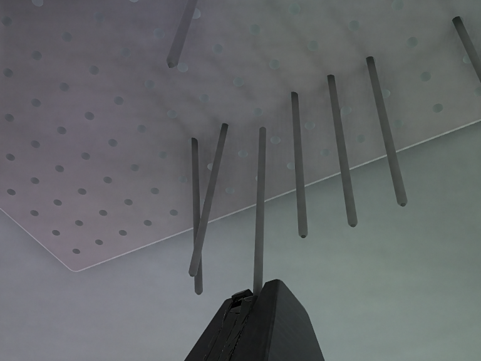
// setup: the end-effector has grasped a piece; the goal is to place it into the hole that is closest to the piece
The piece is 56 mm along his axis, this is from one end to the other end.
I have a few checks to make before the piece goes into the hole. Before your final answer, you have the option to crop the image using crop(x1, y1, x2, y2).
crop(180, 60, 330, 210)
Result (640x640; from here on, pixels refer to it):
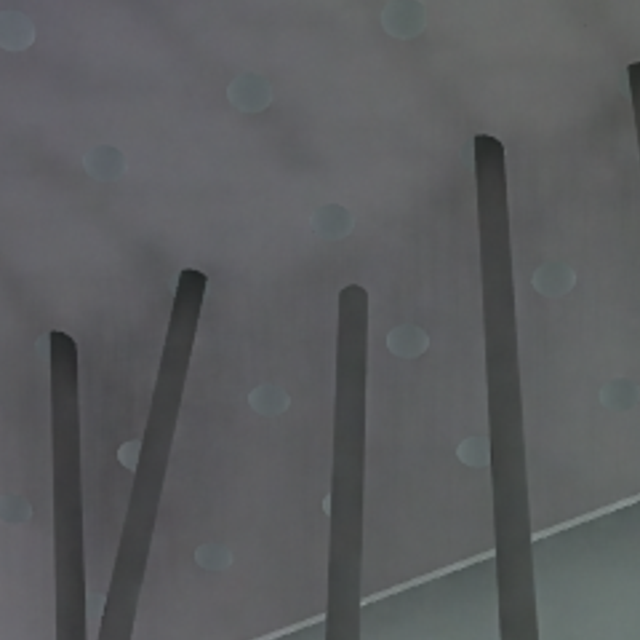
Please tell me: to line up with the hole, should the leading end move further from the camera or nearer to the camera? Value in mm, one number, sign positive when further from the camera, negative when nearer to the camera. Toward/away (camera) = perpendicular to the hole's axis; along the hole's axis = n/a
0
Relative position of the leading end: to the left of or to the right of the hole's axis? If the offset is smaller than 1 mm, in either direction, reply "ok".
Right
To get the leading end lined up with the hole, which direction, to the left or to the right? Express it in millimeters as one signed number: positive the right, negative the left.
-2
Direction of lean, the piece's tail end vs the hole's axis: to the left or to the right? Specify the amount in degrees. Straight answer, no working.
1 degree right
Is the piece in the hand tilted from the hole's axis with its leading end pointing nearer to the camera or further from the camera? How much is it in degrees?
3 degrees nearer
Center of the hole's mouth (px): (332, 222)
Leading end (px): (353, 290)
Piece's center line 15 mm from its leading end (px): (348, 471)
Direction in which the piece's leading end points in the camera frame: [0.05, -0.70, 0.72]
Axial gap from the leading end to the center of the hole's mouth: 7 mm
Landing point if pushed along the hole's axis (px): (358, 222)
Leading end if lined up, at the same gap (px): (326, 290)
